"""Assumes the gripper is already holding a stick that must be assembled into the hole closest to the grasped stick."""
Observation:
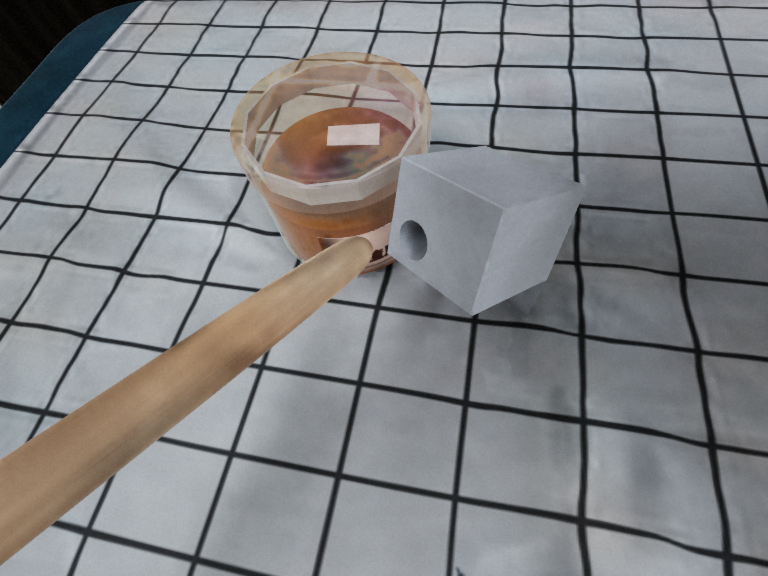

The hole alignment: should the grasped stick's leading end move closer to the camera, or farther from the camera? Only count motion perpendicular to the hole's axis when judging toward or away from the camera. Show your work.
Leading end at [365, 245], hole at [412, 240]
Gap along the axis ≈ 18.7 mm
Pushed straight in, it lands at [407, 234]
Its miss has a component of 4.0 px farther from the camera
Scale that way ≈ 1.8 px/mm
Offset = 4.0 / 1.8 = 2.2 mm
So: Closer

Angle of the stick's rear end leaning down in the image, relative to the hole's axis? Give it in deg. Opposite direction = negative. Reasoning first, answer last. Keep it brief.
Leading end at [365, 245]
50 mm back along its center line: [245, 332]
If it were straight, that would be at [215, 286]
The difference has a component of 51.9 px down in the image
At about 3.79 px/mm, that's 51.9 / 3.79 = 13.7 mm
Its rear end leans asin(13.7 / 50) = 16° that way, so its leading end points up in the image
So: 16

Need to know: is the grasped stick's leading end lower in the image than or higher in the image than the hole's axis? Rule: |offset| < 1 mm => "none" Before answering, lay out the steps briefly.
Leading end at [365, 245], hole at [412, 240]
Gap along the axis ≈ 18.7 mm
Pushed straight in, it lands at [407, 234]
Its miss has a component of 7.7 px up in the image
Scale that way ≈ 2.79 px/mm
Offset = 7.7 / 2.79 = 2.8 mm
So: Higher

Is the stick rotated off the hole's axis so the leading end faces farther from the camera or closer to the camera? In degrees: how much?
7° farther

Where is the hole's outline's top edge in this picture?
[407, 220]

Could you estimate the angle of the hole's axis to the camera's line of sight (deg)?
50

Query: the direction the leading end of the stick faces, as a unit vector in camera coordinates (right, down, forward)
[0.60, -0.52, 0.61]

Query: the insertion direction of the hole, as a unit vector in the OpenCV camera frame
[0.78, -0.28, 0.57]
